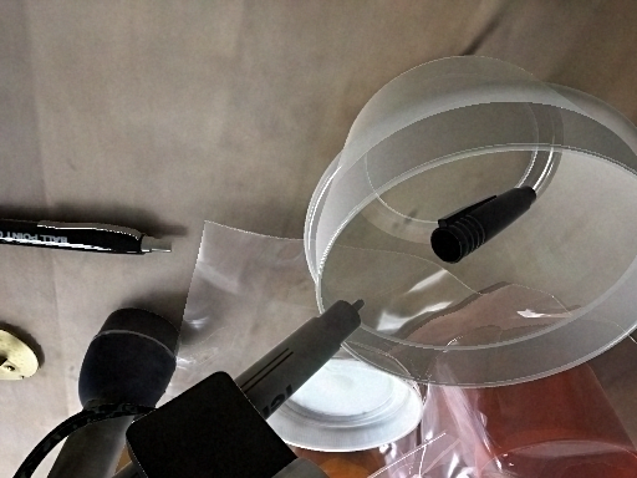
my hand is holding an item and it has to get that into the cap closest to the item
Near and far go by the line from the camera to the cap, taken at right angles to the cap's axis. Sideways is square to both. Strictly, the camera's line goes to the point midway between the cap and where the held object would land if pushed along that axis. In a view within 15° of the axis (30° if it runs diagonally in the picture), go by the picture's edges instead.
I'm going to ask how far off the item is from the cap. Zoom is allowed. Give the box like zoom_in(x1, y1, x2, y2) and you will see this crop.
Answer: zoom_in(230, 190, 470, 430)
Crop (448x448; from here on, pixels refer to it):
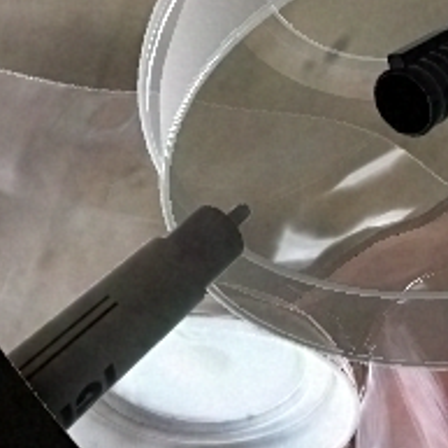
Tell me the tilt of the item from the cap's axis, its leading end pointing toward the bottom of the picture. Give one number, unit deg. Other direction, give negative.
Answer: -7
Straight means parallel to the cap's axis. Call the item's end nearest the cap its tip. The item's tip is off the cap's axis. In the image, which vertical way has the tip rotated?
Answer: Up
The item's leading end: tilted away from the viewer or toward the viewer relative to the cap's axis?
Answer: Away
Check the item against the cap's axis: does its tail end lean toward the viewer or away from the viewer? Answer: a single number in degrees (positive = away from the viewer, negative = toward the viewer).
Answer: -4
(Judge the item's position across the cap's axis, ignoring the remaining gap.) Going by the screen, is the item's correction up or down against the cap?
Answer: The correction is up on the screen.
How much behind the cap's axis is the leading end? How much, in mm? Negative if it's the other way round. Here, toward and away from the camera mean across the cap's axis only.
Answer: 3.2
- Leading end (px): (247, 207)
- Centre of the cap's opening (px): (402, 103)
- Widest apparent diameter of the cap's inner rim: 65 px
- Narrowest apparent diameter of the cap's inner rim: 48 px
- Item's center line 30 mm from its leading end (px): (107, 329)
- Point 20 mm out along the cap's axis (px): (325, 152)
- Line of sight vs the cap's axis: 44°
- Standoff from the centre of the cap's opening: 35.7 mm
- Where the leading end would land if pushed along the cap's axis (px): (393, 115)
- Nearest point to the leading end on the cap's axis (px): (255, 196)
